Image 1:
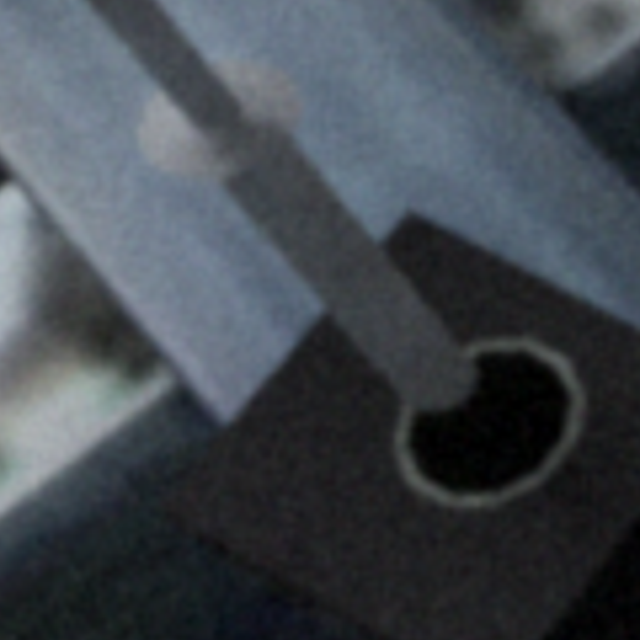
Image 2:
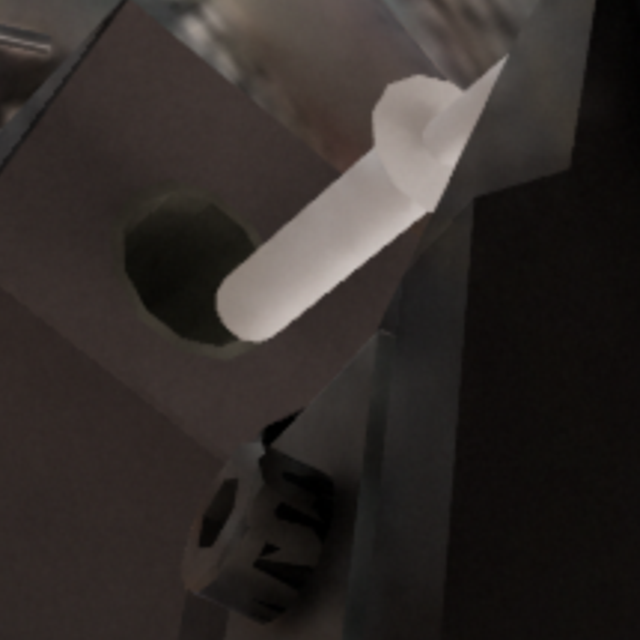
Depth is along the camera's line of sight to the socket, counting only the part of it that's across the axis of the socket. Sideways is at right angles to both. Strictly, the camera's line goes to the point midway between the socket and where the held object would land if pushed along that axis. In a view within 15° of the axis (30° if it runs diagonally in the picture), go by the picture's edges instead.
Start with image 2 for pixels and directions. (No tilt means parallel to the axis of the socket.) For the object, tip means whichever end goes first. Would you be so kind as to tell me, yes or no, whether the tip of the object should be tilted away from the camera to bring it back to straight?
No
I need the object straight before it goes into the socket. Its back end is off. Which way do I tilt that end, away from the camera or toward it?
Away from the camera.
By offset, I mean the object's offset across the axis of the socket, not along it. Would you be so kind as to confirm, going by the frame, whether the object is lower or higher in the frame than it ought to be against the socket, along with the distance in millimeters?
Lower, 4.1 mm
